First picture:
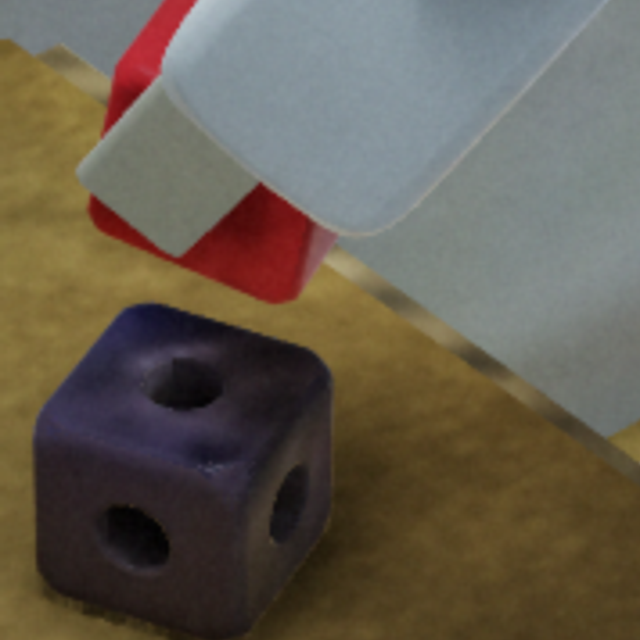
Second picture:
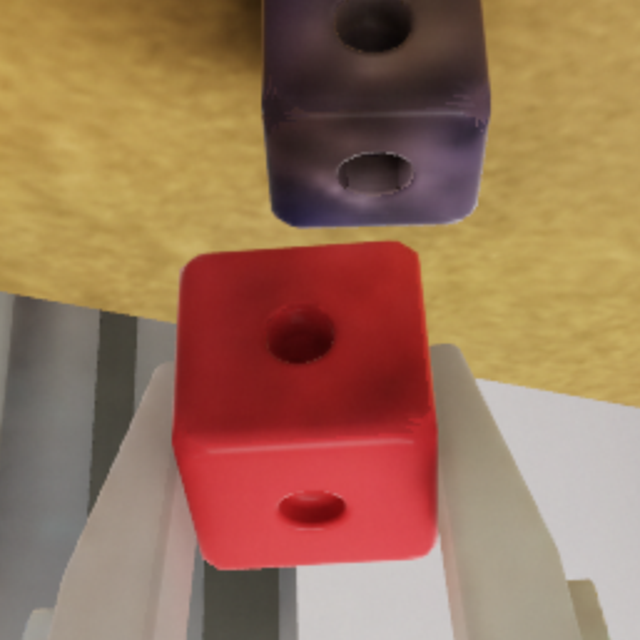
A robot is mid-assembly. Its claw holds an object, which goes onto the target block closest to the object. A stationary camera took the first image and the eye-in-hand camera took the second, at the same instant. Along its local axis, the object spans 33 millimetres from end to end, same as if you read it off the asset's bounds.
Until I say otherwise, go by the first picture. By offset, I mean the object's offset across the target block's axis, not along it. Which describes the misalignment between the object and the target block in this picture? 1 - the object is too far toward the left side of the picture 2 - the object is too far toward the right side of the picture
2

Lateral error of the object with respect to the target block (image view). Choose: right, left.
Right

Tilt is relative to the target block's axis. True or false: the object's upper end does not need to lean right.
true

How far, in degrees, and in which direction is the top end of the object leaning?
8.9° to the right

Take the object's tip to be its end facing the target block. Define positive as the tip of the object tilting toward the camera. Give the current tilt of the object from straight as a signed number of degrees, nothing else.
-5.5

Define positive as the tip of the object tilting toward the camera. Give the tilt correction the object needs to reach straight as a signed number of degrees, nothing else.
5.5

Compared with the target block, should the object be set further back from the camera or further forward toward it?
Further forward

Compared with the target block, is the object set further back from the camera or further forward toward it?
Further back

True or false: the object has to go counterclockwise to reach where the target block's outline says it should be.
False.

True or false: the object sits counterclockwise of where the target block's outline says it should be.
True.

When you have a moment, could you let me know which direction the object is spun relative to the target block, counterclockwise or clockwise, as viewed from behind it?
Counterclockwise
